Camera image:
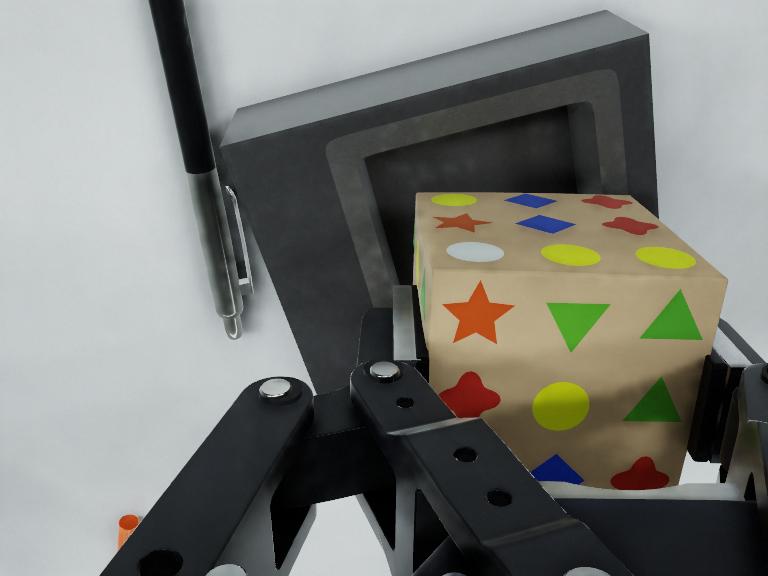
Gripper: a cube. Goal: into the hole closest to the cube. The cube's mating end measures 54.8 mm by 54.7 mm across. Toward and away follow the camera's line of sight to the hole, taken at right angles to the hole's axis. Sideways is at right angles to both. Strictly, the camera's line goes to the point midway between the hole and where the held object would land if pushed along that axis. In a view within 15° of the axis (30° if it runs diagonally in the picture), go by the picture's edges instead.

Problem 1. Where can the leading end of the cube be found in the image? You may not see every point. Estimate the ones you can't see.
(514, 289)
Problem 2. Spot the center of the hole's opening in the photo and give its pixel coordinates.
(492, 233)
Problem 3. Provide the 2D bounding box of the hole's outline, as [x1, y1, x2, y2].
[354, 97, 613, 346]
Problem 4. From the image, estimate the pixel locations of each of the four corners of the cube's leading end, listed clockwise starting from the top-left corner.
(415, 189), (631, 193), (602, 379), (409, 376)
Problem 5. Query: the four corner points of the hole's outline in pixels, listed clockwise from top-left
(354, 158), (593, 97), (613, 299), (408, 346)
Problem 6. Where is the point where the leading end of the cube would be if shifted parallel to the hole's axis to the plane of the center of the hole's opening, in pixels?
(509, 277)
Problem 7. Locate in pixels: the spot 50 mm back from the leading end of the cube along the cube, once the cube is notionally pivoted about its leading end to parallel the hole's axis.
(563, 417)
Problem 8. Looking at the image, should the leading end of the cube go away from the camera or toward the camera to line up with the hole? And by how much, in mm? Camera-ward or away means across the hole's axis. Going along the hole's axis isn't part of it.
toward, 14.4 mm
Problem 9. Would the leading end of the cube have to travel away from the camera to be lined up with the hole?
no
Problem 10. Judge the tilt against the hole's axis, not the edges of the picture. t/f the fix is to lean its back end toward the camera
false
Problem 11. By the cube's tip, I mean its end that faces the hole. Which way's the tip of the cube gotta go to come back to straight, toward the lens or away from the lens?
Toward
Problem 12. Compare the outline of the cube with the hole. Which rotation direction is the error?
Clockwise
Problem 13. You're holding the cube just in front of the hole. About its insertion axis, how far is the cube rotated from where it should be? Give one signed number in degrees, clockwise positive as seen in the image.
+15°
